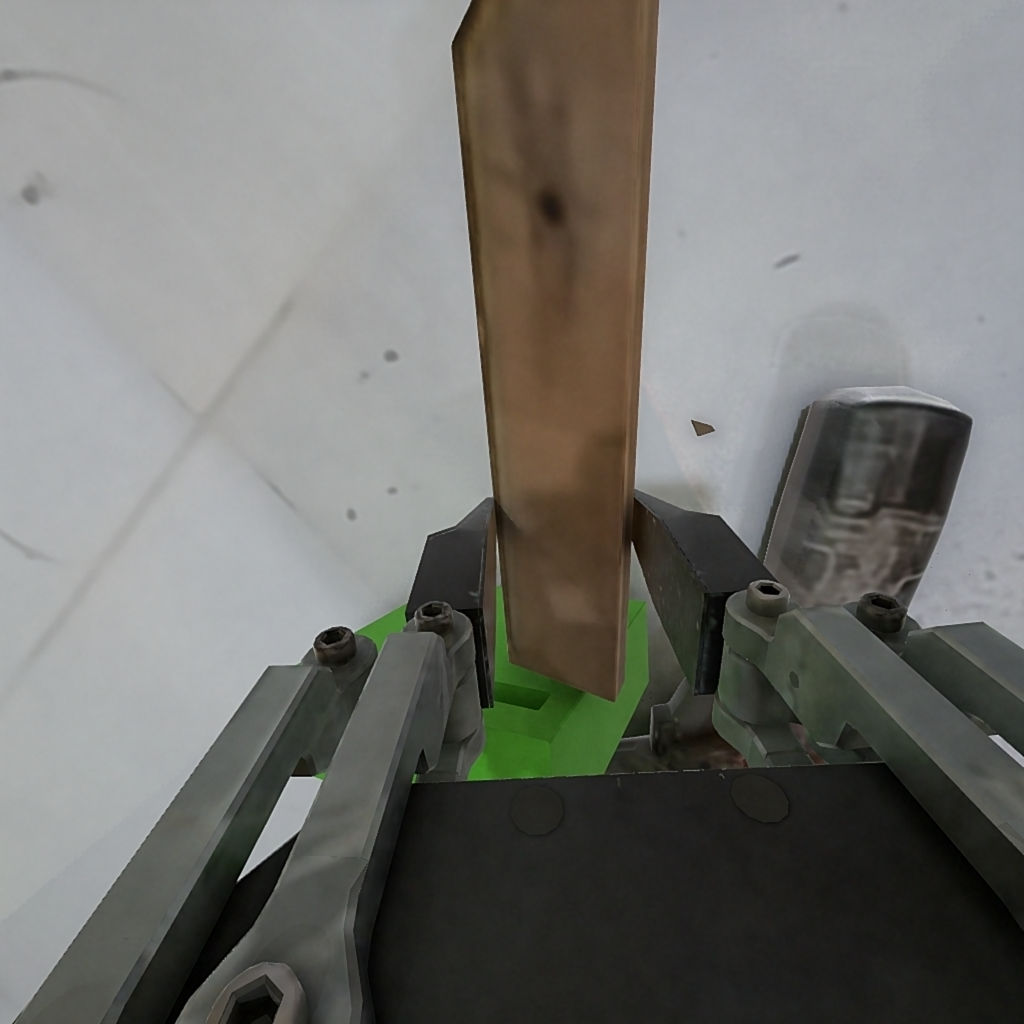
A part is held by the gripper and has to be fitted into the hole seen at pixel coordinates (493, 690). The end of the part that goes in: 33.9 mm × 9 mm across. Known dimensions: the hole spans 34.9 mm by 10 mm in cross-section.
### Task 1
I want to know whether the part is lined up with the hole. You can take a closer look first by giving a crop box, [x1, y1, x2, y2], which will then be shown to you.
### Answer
[250, 310, 800, 860]
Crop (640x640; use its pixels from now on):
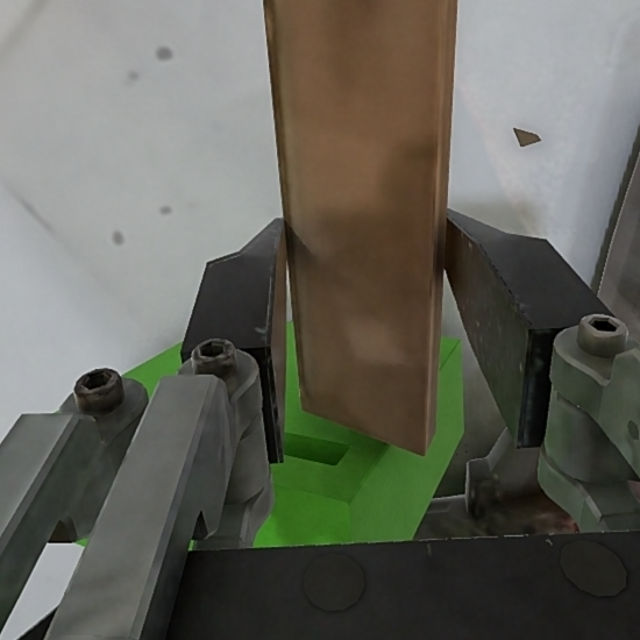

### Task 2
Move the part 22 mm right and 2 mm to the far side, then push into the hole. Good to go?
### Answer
No. That move goes the wrong way. Swing the part's back end 17 degrees to the far side, pivoting on its leading end. Turn it 2 degrees counterclockwise, as seen from its back end. Move the part 22 mm left and 2 mm to the far side. Then guide it straight in.

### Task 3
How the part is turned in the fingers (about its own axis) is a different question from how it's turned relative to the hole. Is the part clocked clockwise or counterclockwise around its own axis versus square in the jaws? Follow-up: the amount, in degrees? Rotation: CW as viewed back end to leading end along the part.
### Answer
clockwise, 29 degrees

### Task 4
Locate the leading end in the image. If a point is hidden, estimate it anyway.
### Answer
[366, 423]

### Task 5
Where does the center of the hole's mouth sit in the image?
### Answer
[283, 442]

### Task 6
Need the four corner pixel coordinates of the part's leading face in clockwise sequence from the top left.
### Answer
[316, 392], [436, 432], [424, 458], [300, 414]

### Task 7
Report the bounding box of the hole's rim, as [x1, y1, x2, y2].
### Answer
[218, 422, 352, 466]

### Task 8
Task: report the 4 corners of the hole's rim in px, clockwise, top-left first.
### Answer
[218, 440], [238, 422], [352, 445], [335, 466]

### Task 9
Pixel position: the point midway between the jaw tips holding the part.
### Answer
[359, 223]

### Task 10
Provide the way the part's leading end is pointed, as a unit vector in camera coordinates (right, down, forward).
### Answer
[0.06, 0.88, 0.48]

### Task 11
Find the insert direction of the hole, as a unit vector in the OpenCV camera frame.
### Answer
[0.08, 0.98, 0.19]

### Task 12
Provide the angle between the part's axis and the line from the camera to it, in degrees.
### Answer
44 degrees

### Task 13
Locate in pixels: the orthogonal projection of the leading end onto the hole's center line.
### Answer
[281, 425]

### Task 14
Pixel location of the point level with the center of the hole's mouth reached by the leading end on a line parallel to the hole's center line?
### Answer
[367, 440]

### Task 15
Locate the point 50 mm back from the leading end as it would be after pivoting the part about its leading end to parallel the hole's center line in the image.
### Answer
[354, 232]

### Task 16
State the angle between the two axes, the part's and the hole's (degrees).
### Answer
17 degrees
